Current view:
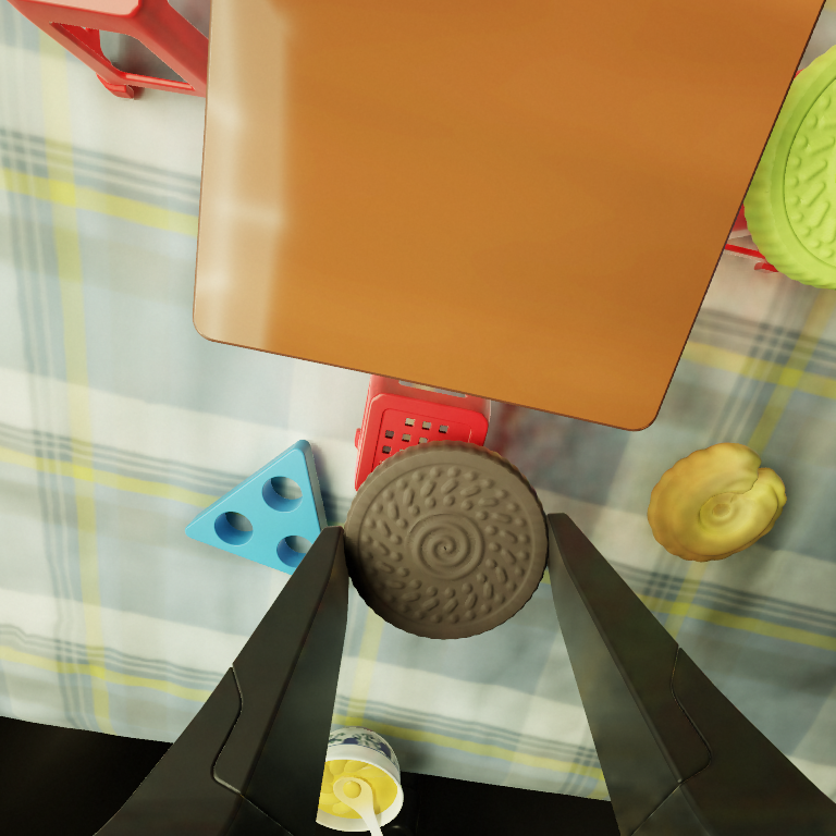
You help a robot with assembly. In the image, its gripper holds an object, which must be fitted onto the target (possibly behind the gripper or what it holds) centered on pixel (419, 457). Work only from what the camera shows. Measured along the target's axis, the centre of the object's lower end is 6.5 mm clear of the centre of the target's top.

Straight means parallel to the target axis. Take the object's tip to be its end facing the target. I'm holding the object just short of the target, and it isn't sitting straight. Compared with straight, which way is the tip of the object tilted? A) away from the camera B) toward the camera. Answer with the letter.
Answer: A
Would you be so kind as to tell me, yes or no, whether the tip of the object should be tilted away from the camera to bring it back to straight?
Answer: No
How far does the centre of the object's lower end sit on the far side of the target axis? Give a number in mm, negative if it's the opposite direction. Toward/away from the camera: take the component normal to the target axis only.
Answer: 16.4
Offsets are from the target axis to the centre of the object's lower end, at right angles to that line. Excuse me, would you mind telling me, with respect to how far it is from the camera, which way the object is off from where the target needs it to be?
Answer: Too far from the camera
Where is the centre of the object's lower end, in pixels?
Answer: [445, 532]
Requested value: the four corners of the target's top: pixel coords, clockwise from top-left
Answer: [370, 388], [494, 414], [464, 520], [350, 497]
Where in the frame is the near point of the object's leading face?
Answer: [446, 437]
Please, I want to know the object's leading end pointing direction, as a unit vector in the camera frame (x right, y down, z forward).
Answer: [0.05, -0.17, 0.98]
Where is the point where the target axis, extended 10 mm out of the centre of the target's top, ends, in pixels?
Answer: [418, 476]
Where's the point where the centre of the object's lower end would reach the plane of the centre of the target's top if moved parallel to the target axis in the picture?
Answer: [444, 518]
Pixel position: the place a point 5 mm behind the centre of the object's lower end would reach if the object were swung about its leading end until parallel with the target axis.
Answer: [445, 545]
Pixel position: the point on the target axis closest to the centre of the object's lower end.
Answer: [418, 469]
